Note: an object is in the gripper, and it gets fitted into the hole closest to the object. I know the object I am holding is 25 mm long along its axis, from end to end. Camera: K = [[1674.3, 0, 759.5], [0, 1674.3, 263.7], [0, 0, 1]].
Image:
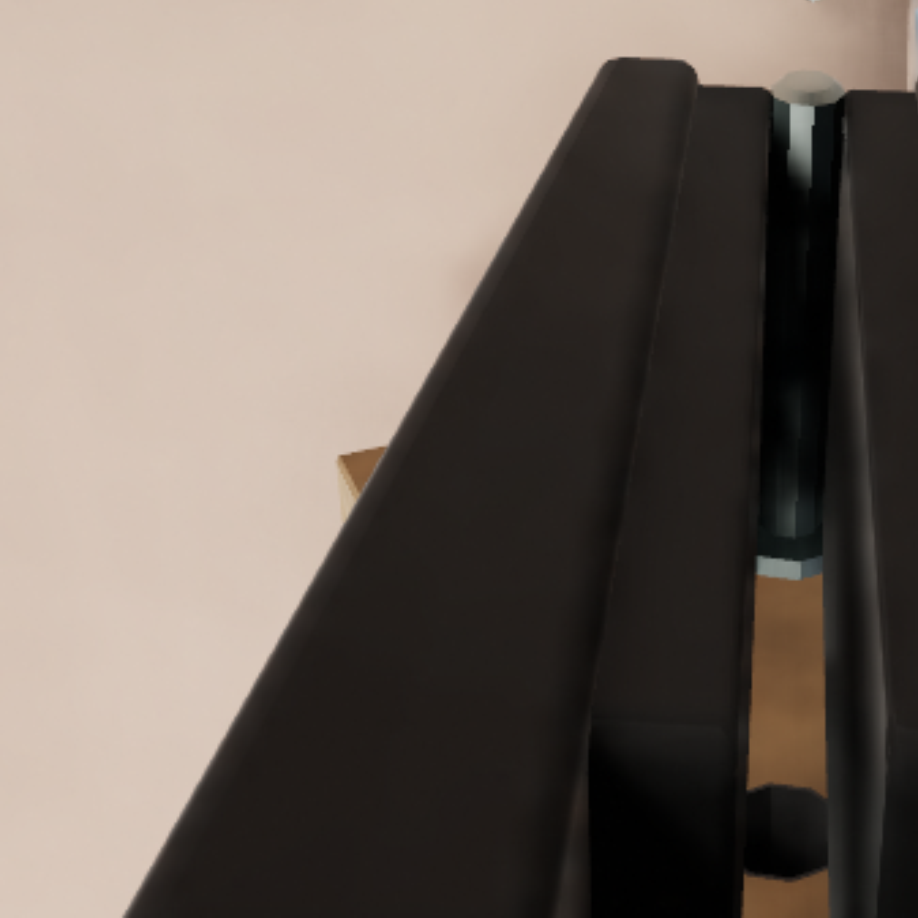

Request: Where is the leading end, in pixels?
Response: (788, 557)
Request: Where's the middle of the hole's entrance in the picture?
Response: (780, 830)
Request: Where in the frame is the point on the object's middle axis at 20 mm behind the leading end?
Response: (803, 186)
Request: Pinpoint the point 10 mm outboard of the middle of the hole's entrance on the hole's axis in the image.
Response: (784, 679)
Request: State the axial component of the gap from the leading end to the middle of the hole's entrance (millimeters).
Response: 20.0 mm
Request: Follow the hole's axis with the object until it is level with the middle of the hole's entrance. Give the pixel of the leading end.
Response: (780, 881)
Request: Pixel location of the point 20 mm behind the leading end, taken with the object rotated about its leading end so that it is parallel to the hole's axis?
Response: (798, 160)
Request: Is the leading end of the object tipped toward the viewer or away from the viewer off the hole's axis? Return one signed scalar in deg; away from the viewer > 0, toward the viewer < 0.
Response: +8
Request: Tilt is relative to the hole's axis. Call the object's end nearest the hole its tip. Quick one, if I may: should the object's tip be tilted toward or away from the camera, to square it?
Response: Toward
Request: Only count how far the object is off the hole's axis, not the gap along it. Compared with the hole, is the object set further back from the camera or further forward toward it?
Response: Further forward
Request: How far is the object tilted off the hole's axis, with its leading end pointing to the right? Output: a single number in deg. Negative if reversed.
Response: -1
